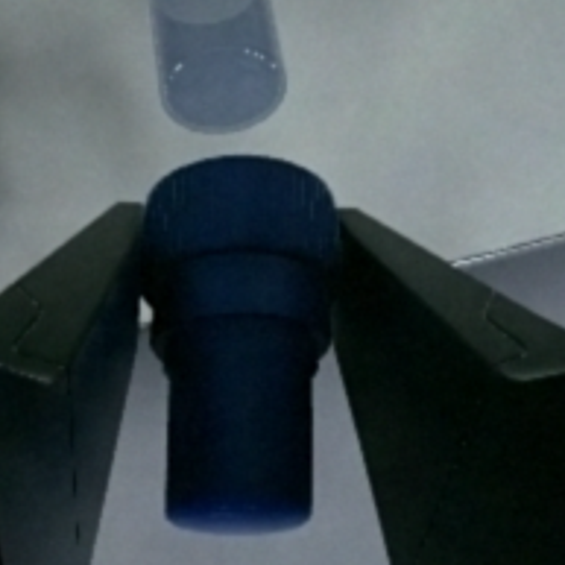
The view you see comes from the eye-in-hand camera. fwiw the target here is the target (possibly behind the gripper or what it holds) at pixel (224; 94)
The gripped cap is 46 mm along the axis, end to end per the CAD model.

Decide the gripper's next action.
Tilt the gripped cap's back end 6.4 degrees right, pivoting on its leading end. Shift the gripped cap 4.4 mm toward the camera. Then slide it straight on.
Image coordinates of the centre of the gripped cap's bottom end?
(239, 211)
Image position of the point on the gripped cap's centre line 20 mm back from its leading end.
(240, 337)
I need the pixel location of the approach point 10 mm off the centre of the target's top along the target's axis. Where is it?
(232, 143)
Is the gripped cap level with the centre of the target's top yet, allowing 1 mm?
no
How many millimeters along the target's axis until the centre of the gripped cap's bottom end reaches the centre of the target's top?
19.3 mm
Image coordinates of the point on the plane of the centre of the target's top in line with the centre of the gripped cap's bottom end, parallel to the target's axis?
(224, 113)
